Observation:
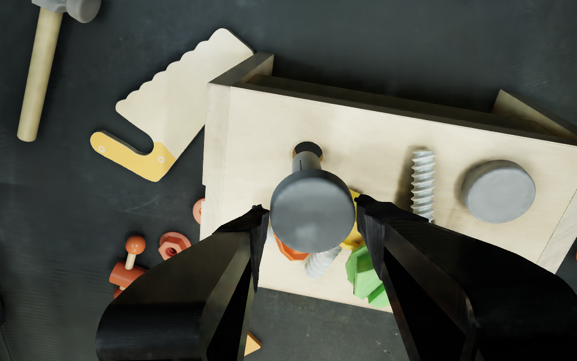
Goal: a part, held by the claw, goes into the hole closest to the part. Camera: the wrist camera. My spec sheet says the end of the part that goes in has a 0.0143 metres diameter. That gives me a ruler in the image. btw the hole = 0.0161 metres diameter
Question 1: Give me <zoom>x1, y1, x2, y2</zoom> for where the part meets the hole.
<zoom>250, 110, 360, 220</zoom>
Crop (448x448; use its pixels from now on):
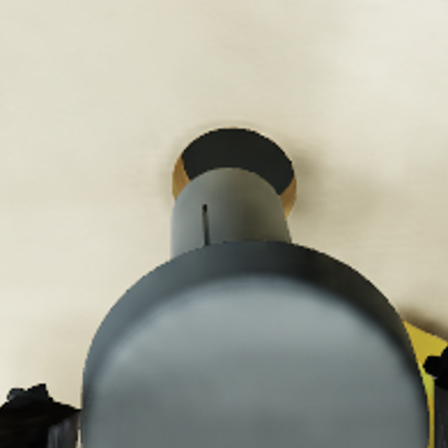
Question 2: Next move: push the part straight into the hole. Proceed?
Not yet. Tilt the part's back end 7° left and 3° to the far side, pivoting on its leading end. Then push it straight in.
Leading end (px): (227, 220)
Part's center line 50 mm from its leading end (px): (252, 417)
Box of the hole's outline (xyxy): [171, 127, 296, 243]
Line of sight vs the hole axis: 23°
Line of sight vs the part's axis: 22°
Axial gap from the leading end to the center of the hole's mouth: 11.3 mm
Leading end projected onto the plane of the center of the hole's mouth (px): (234, 185)
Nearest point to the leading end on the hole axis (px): (226, 221)
